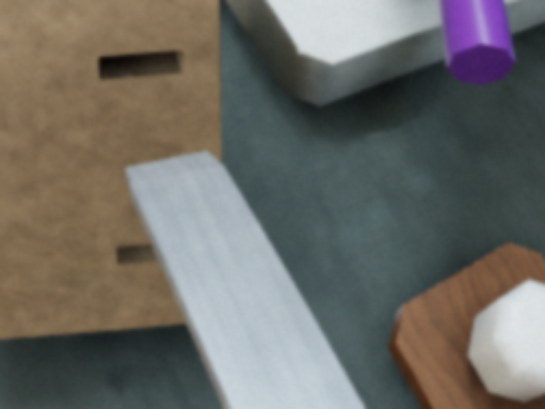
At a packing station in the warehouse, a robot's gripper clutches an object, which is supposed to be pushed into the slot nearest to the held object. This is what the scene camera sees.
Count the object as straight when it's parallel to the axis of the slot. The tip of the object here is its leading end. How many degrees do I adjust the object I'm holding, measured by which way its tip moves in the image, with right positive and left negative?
11°

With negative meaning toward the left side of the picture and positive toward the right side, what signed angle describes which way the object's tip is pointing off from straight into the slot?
-11°

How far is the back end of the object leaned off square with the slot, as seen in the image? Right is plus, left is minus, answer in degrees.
11°

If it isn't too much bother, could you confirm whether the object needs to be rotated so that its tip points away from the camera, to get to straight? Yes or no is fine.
Yes

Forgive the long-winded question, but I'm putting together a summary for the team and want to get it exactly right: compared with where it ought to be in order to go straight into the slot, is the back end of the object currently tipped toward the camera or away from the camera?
Away

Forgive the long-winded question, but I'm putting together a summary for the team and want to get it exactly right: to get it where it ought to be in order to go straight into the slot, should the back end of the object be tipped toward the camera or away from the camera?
Toward

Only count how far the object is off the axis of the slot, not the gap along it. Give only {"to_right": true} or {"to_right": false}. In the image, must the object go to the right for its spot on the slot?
{"to_right": false}

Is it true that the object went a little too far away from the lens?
No

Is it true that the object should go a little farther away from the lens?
Yes
